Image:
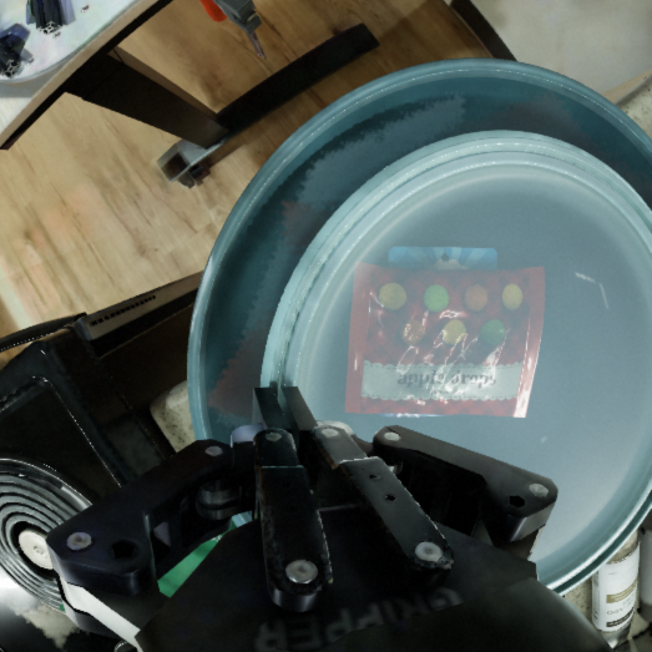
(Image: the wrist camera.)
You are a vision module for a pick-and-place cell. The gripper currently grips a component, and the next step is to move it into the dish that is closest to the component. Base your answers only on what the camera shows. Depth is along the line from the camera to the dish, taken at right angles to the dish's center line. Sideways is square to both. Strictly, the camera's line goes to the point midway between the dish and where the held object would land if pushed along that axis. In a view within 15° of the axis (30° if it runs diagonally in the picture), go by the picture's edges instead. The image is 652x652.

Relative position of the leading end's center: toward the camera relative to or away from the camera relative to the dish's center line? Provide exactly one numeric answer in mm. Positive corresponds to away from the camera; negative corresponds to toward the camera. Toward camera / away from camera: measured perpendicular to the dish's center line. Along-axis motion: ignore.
0.2

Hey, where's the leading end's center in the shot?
(508, 411)

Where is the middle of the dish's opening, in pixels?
(498, 397)

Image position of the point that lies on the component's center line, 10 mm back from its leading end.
(517, 416)

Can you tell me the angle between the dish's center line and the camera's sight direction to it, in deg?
30°

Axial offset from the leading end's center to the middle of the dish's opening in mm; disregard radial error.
15.0 mm

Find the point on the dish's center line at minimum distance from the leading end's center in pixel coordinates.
(508, 410)

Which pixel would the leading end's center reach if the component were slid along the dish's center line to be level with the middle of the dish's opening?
(498, 397)
